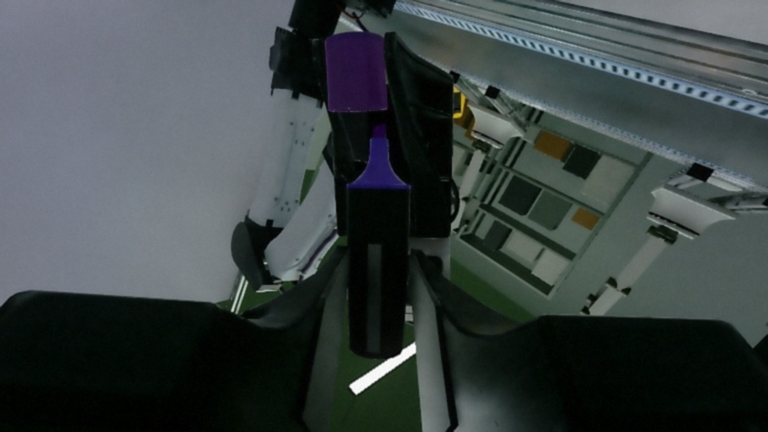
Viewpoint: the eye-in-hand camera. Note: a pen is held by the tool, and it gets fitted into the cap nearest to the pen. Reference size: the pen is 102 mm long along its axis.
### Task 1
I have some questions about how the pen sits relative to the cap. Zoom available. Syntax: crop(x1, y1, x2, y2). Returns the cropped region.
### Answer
crop(290, 30, 470, 210)
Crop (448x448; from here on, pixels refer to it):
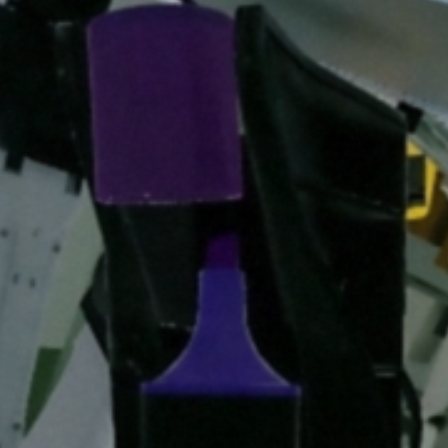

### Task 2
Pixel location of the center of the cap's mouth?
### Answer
[169, 198]

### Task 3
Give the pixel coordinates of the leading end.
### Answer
[223, 232]

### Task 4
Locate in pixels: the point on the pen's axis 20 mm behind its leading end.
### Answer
[221, 350]

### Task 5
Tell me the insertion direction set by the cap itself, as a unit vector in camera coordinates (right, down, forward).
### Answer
[-0.03, -0.98, -0.21]

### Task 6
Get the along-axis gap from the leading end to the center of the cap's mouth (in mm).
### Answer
7

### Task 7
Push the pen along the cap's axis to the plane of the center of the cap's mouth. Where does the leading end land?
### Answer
[222, 189]

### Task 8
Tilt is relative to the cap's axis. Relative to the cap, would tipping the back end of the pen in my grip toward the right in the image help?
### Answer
Yes

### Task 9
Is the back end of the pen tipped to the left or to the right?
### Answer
left

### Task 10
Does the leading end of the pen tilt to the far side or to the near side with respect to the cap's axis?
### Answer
far side

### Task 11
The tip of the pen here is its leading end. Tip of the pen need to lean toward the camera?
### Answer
Yes

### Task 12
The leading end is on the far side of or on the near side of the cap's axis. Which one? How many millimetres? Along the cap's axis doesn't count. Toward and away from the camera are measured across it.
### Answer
Unclear from this view: somewhere between 27 mm to the near side and 8 mm to the near side. A closer look or another angle would help.
